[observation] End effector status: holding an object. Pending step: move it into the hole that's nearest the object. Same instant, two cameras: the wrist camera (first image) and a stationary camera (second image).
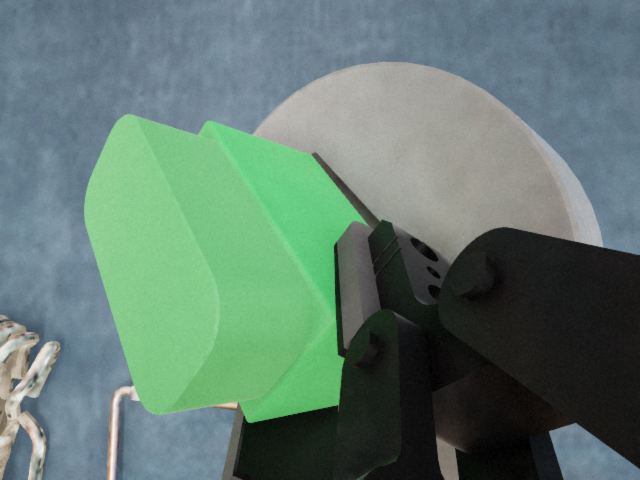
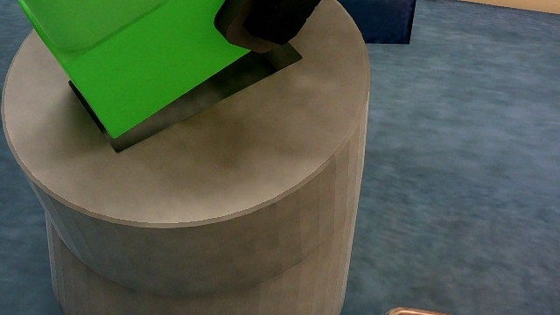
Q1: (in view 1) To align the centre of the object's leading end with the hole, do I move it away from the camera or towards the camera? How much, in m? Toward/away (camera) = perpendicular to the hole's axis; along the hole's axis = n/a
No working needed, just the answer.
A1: 0.0004 m away
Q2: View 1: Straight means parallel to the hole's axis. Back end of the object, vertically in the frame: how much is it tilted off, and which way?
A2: 7°, up
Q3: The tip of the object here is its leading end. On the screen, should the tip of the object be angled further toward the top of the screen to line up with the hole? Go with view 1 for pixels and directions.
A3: Yes
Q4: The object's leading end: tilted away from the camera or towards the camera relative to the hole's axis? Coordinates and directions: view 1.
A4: towards
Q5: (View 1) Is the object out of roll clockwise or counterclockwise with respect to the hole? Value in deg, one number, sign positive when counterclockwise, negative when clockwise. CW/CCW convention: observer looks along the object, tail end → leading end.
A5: 1
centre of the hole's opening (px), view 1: [346, 274]
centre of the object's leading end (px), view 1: [335, 266]
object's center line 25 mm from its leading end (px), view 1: [264, 258]
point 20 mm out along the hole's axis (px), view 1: [302, 277]
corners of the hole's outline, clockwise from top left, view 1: [314, 150], [477, 325], [382, 413], [253, 237]
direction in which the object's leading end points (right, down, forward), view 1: [0.68, 0.12, 0.72]
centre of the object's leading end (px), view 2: [176, 54]
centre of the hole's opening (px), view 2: [185, 69]
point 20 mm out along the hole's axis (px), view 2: [175, 23]
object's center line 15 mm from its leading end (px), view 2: [161, 22]
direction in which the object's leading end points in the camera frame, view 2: [0.17, 0.51, 0.84]
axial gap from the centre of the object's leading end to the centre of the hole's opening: 0.0061 m
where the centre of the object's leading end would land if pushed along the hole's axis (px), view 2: [179, 68]
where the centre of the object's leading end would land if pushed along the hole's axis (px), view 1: [347, 266]
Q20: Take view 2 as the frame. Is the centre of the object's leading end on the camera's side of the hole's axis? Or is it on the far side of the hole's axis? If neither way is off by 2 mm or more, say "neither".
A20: neither
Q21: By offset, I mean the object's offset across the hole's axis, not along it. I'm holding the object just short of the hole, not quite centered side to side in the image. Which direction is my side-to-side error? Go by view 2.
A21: Leftward.
